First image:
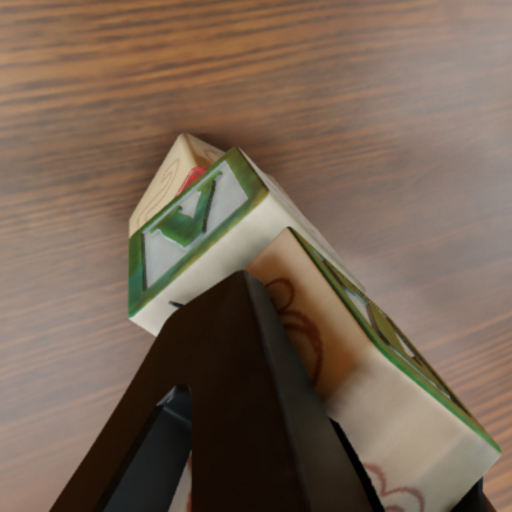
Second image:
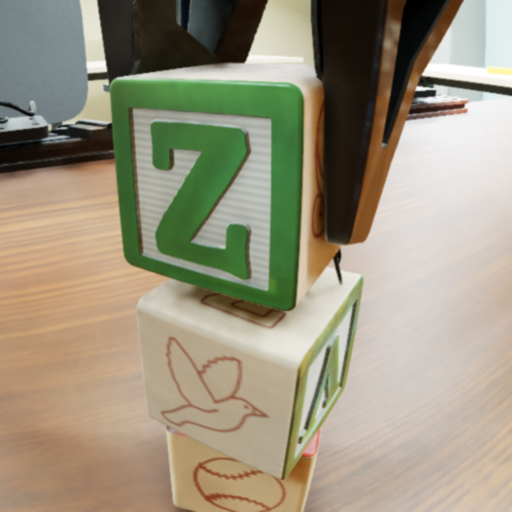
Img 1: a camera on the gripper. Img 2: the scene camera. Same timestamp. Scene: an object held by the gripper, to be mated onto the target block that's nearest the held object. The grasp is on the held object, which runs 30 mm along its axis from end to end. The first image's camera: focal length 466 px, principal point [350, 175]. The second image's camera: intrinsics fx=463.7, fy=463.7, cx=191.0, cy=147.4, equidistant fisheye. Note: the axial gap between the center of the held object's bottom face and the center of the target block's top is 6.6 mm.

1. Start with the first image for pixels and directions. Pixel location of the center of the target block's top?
[261, 307]

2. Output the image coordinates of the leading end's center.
[278, 340]

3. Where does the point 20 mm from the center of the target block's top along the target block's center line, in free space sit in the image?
[296, 389]

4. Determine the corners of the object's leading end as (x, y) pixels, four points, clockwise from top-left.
[134, 368], [285, 220], [390, 318], [271, 441]

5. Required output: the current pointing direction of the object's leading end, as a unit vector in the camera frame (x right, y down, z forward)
[-0.42, -0.32, 0.85]

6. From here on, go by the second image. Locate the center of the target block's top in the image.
[256, 288]

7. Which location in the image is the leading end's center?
[247, 249]

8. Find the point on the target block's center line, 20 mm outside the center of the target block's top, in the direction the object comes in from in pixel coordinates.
[260, 178]

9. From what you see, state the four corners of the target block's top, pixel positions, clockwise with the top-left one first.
[133, 298], [227, 239], [366, 272], [302, 362]

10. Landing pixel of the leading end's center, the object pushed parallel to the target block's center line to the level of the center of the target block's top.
[246, 282]

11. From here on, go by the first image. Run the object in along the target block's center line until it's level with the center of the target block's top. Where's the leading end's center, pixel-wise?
[267, 316]

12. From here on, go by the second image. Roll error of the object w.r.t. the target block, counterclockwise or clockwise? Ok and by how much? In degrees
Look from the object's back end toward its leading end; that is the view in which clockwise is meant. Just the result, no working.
2 degrees counterclockwise

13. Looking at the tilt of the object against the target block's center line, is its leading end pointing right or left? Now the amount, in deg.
1 degree right

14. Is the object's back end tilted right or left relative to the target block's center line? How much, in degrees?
1 degree left

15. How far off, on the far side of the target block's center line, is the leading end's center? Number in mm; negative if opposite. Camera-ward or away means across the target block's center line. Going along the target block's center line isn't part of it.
+1.7

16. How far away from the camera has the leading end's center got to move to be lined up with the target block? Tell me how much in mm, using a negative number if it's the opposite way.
-1.7

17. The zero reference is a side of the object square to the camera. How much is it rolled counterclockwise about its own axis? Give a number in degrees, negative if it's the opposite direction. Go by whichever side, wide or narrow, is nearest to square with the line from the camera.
-28

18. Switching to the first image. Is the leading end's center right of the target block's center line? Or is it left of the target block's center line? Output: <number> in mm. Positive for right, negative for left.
+0.3
